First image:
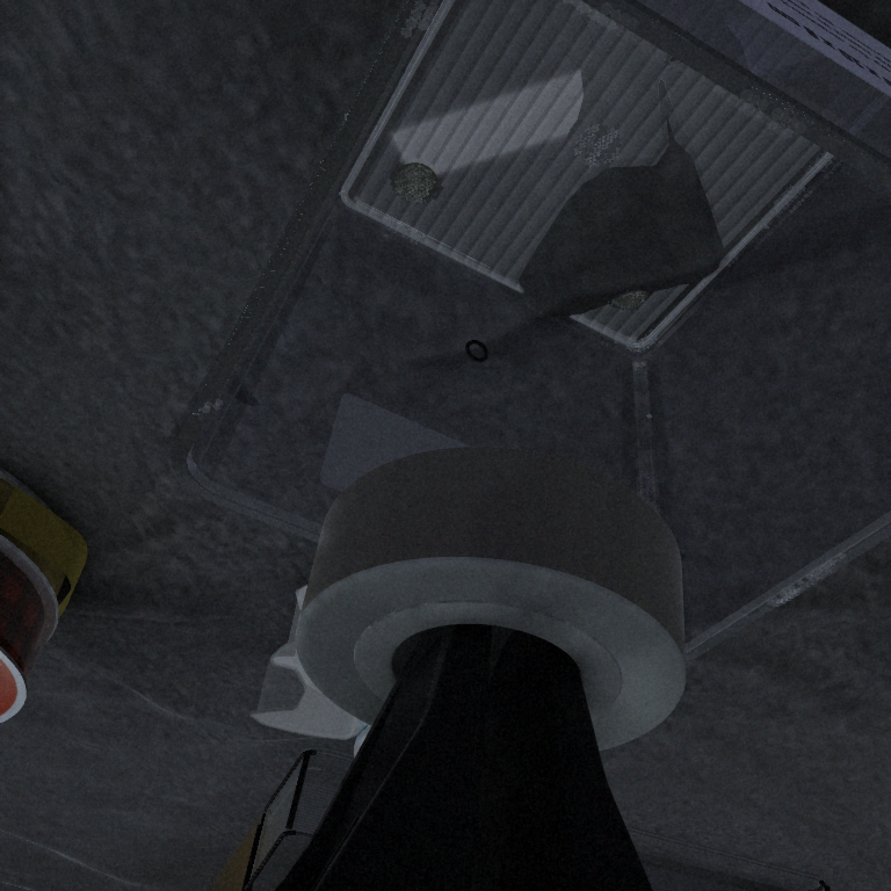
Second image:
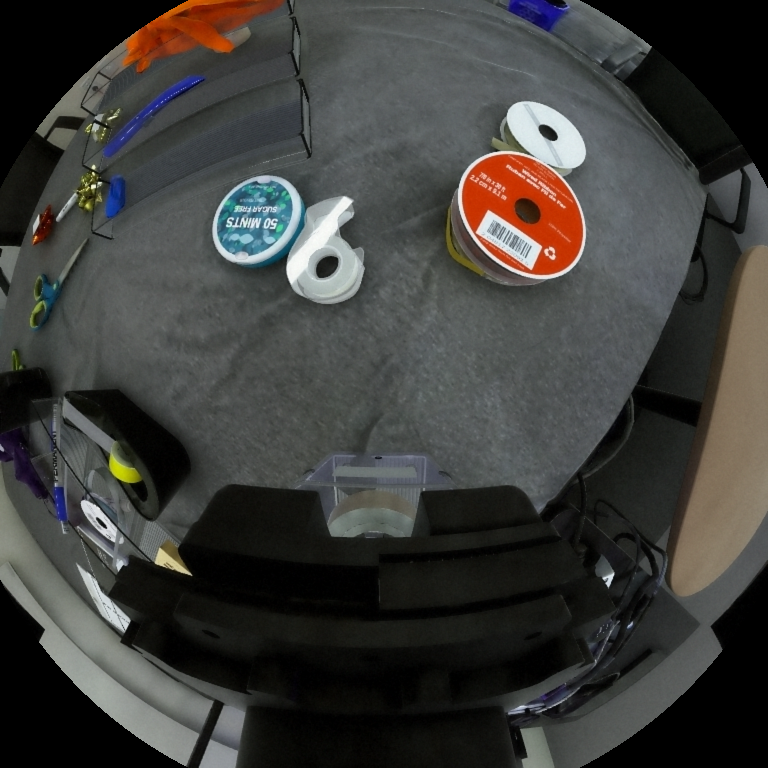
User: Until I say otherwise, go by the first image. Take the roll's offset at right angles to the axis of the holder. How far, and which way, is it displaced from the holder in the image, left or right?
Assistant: 13.7 mm left
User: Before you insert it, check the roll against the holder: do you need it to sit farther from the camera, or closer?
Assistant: Closer
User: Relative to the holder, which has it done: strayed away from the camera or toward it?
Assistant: away
